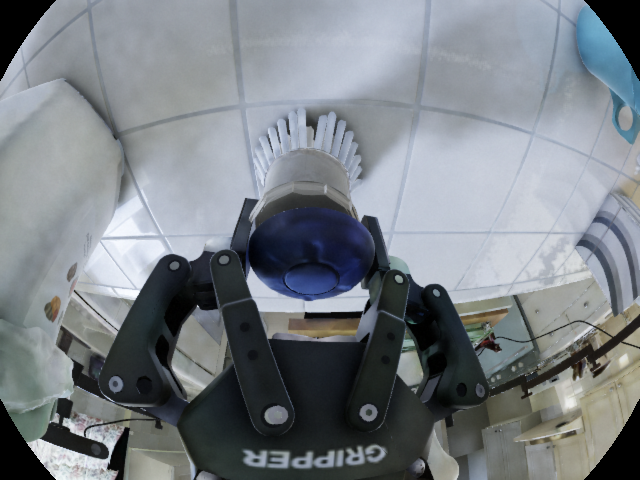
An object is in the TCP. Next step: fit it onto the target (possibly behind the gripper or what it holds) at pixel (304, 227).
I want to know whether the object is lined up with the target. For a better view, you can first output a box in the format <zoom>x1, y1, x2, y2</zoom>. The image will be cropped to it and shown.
<zoom>200, 160, 390, 350</zoom>
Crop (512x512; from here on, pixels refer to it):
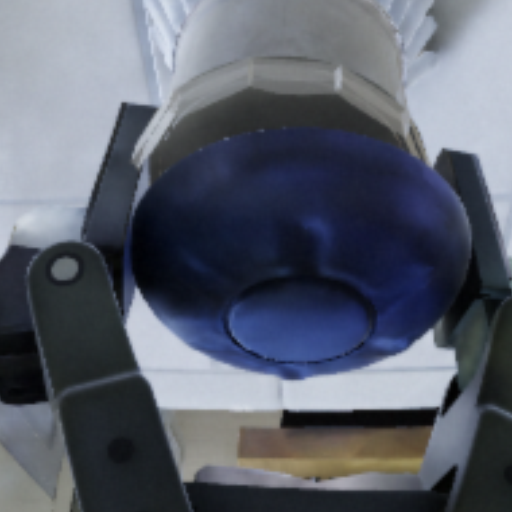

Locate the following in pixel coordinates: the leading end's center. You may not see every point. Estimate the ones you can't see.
[299, 258]

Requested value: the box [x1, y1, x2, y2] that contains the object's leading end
[130, 122, 469, 351]

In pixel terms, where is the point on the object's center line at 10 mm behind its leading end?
[300, 305]

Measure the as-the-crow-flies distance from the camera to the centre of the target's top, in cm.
11.8 cm

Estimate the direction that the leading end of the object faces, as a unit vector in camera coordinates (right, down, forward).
[-0.03, -0.71, 0.70]

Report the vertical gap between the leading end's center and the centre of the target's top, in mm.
11.8

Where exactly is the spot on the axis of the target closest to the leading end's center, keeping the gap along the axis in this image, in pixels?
[280, 228]

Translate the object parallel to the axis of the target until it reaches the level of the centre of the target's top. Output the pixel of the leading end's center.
[300, 211]

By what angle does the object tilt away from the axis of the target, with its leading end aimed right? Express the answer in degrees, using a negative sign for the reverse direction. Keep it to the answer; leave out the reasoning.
-1

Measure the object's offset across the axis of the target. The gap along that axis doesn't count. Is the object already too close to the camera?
No

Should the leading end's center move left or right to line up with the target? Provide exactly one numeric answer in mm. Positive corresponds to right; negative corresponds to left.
-3.5

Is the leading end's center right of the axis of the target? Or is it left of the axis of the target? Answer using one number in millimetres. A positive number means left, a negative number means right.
-3.5
